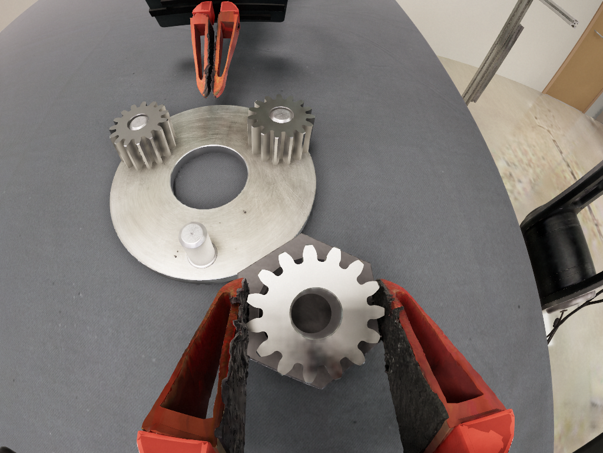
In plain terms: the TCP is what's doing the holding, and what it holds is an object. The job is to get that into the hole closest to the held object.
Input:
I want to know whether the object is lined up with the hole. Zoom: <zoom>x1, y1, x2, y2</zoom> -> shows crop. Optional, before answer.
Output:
<zoom>200, 240, 400, 440</zoom>
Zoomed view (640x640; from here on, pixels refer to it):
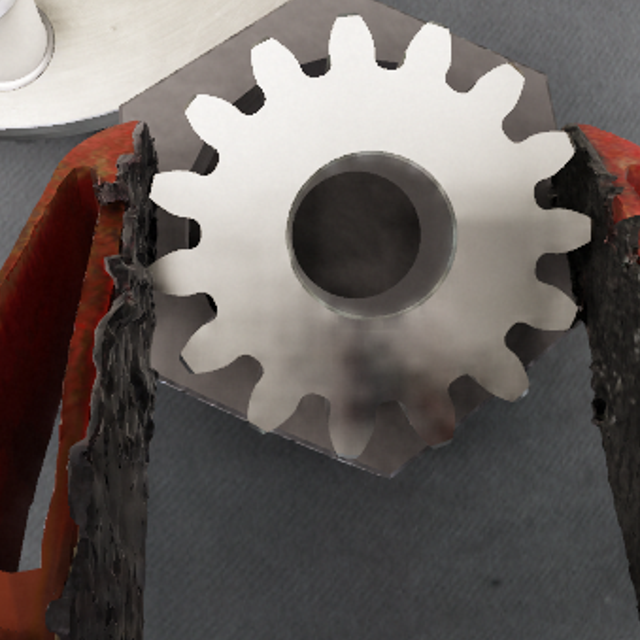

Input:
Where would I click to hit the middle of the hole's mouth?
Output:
(356, 215)

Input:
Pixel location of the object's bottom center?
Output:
(356, 234)

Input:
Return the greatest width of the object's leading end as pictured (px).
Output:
354

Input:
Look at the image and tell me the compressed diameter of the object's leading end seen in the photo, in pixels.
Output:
347

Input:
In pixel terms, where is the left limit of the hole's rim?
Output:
(183, 209)

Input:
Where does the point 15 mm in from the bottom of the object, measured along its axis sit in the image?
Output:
(364, 235)

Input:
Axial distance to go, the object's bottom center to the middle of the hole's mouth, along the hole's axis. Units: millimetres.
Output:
Hard to tell from nearly end-on: roughly 3 to 17 mm. A side view would help.

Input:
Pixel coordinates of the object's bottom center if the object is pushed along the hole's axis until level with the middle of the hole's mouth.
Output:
(345, 249)

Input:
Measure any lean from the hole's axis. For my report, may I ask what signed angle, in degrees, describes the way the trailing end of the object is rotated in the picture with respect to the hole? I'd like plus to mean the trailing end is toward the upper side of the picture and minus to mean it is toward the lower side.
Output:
-10.8°

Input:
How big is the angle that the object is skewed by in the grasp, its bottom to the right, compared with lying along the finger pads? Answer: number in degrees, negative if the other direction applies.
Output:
0.1

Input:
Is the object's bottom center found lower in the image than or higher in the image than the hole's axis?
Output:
lower

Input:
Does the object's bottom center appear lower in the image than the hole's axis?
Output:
yes

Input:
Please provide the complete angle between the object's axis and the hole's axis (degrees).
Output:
11.9
